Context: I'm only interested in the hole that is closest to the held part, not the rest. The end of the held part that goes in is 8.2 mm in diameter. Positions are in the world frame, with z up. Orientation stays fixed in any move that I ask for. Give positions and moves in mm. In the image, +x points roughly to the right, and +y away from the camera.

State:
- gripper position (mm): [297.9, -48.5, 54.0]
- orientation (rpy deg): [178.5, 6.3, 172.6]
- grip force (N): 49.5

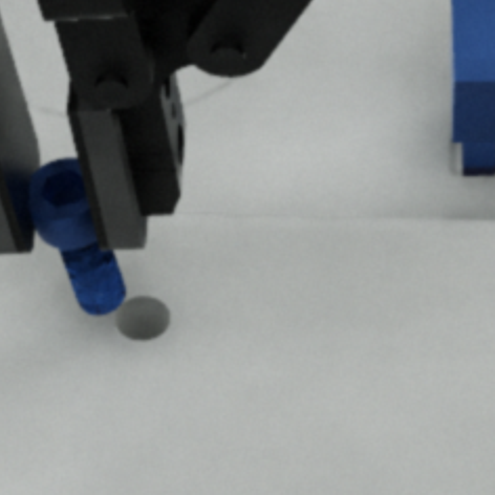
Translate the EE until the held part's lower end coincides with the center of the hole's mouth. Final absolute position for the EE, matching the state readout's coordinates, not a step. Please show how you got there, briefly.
Now at [297.9, -48.5, 54.0]
Move by [6.3, -1.6, -4.7]
x: 297.9 + 6.3 = 304.2
y: -48.5 - 1.6 = -50.1
z: 54.0 - 4.7 = 49.3
Answer: [304.2, -50.1, 49.3]
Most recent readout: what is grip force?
49.5 N
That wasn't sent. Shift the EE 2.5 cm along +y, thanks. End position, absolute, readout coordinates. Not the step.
[297.9, -23.5, 54.0]
